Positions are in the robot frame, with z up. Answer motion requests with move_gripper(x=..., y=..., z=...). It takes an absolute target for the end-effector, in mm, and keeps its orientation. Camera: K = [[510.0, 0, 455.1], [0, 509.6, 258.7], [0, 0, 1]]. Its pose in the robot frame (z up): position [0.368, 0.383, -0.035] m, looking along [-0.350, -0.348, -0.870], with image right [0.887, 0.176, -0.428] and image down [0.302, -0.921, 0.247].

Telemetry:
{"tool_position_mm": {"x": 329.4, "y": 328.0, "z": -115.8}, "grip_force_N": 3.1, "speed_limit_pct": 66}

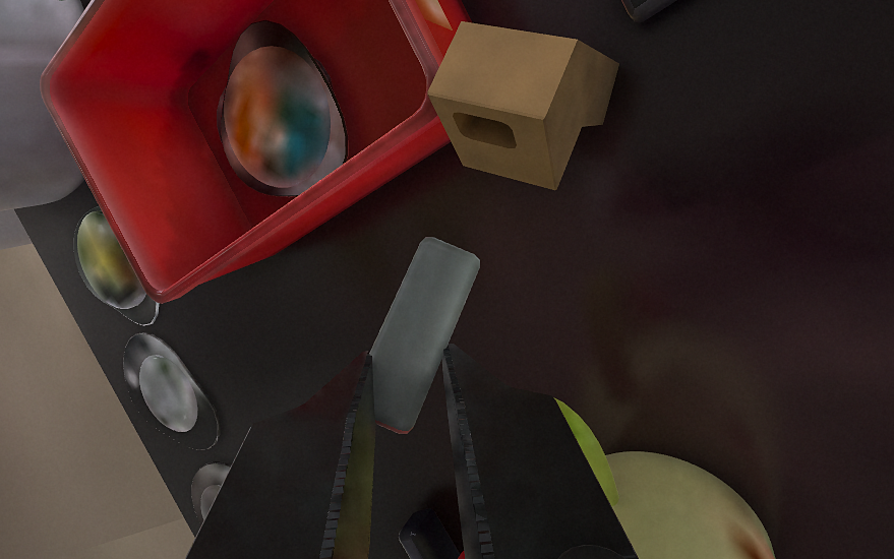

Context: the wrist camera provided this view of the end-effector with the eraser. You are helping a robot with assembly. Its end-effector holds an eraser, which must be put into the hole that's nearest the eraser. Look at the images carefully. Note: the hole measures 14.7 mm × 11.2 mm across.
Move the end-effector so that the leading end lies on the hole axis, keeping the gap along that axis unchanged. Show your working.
Now at {"x": 329.4, "y": 328.0, "z": -115.8}
Move by {"x": -6.7, "y": -3.2, "z": -4.6}
x: 329.4 - 6.7 = 322.7
y: 328.0 - 3.2 = 324.8
z: -115.8 - 4.6 = -120.4
=> move_gripper(x=322.7, y=324.8, z=-120.4)

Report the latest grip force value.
3.1 N

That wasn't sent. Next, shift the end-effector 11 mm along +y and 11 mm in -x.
move_gripper(x=318.4, y=339.0, z=-115.8)
